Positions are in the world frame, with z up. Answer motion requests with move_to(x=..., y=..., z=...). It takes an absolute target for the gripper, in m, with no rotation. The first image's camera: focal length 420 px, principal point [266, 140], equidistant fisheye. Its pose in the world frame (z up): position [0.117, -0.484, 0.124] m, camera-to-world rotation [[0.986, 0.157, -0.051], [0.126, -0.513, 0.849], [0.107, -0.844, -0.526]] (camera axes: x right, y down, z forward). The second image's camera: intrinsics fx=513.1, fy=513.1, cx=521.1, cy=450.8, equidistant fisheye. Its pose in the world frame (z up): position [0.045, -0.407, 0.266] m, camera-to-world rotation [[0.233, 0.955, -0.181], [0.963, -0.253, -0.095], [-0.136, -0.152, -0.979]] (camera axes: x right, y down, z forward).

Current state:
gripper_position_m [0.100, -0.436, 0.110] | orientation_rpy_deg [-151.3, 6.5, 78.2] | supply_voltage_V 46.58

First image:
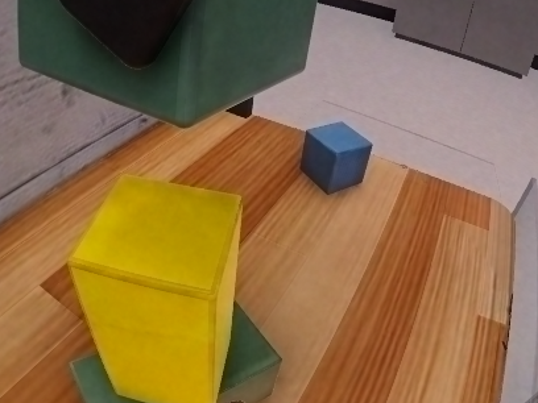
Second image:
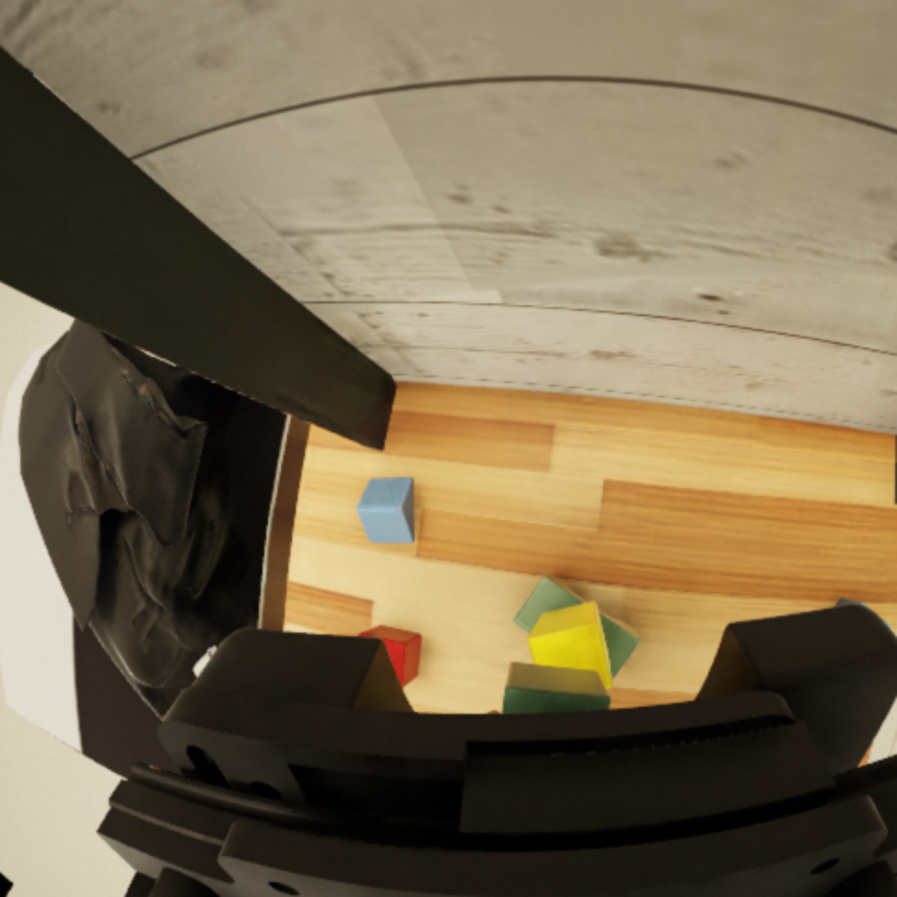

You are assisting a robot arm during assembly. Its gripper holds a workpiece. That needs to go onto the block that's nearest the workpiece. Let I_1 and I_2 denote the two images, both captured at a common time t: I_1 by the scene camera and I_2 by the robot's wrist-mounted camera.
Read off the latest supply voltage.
46.58 V

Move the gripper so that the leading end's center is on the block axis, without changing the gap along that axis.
move_to(x=0.096, y=-0.430, z=0.110)

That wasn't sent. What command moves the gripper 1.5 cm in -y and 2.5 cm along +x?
move_to(x=0.125, y=-0.451, z=0.110)
